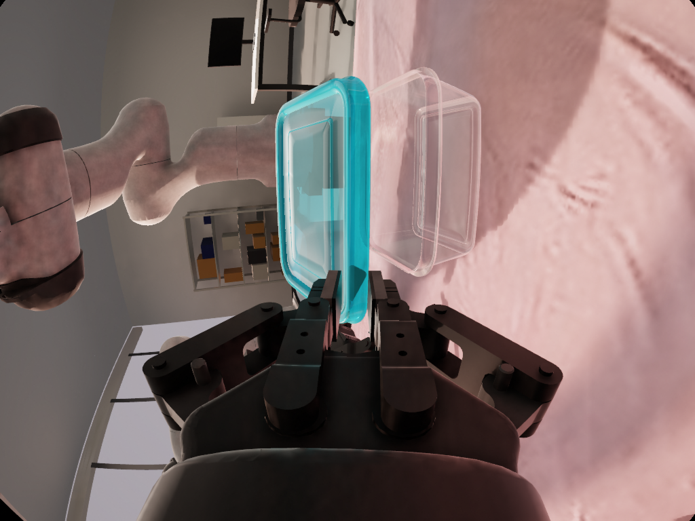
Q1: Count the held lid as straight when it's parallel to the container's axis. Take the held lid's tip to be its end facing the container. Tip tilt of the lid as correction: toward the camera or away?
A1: As correction, the tip should be tilted 13° toward the camera.
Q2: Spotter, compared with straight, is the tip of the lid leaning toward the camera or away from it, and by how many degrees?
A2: Away from the camera, 13°
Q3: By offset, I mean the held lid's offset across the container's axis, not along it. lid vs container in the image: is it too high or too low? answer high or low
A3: low
